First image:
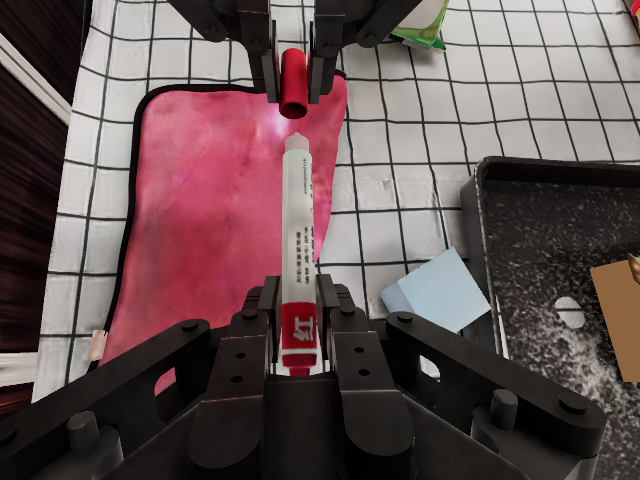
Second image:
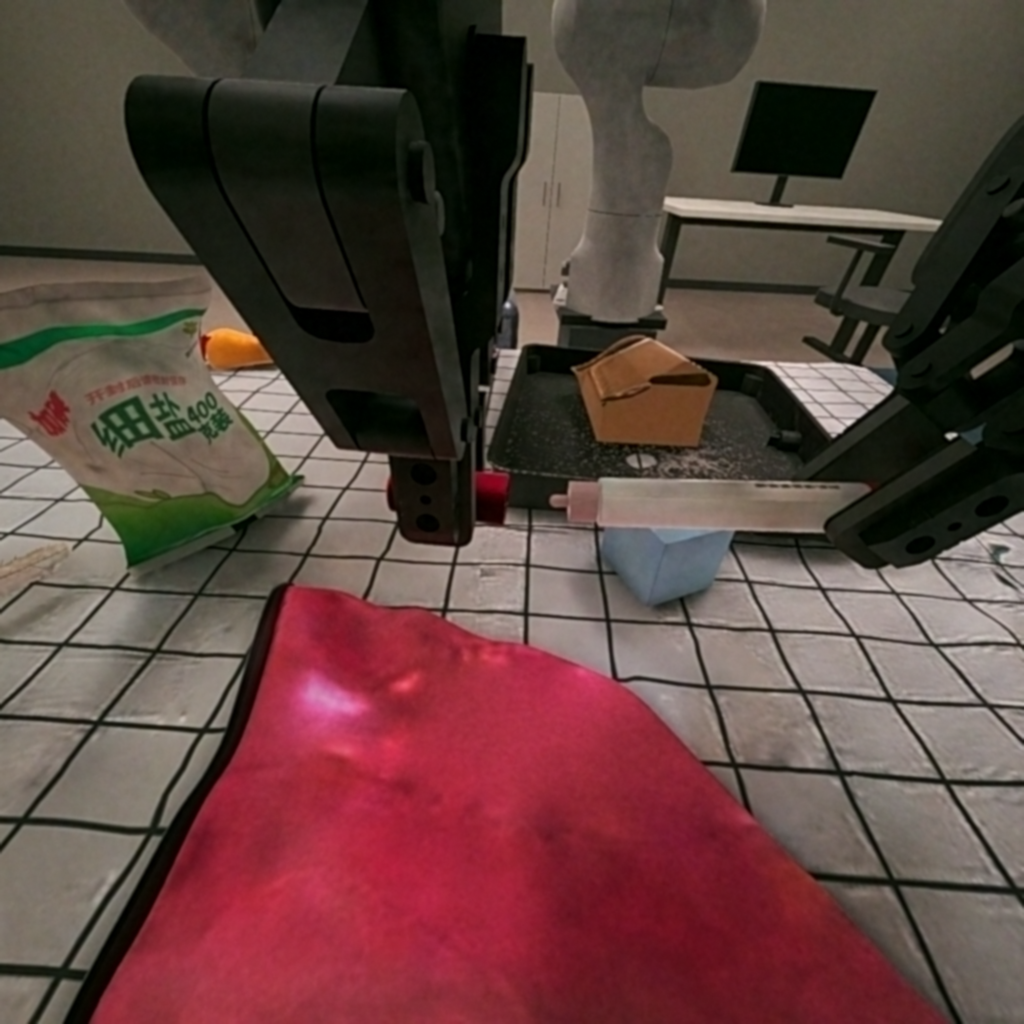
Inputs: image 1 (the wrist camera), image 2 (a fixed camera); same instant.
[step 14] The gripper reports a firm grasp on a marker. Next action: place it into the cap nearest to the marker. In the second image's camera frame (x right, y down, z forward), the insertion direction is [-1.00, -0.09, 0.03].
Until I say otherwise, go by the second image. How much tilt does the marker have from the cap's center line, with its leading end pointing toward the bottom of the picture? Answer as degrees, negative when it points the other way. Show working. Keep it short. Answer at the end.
Leading end at (549, 500)
50 mm back along its center line: (712, 504)
If it were straight, that would be at (709, 515)
The difference has a component of 11.0 px toward the top of the picture
At about 3.22 px/mm, that's 11.0 / 3.22 = 3.4 mm
Its tail end leans asin(3.4 / 50) = 4° that way, so its leading end points toward the bottom of the picture
So: 4

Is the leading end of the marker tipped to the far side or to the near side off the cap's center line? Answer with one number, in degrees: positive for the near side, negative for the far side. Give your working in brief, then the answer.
If it were straight, the marker would be seen about 93° from end-on
It's seen about 91° from end-on
Its tail end leans 93 - 91 = 2° to the near side, so its leading end points to the far side
So: -2

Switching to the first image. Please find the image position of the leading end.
(296, 132)

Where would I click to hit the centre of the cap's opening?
(293, 111)

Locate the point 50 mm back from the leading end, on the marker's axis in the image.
(297, 217)

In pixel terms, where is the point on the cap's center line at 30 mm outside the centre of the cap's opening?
(293, 160)

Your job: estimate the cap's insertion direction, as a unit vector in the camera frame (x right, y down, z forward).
[-0.02, -0.96, 0.27]

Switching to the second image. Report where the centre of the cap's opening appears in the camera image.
(506, 499)

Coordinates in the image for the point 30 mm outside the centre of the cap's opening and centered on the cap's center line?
(602, 508)

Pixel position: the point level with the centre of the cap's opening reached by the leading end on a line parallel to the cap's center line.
(507, 496)

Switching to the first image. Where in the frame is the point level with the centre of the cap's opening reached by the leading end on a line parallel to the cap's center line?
(296, 111)
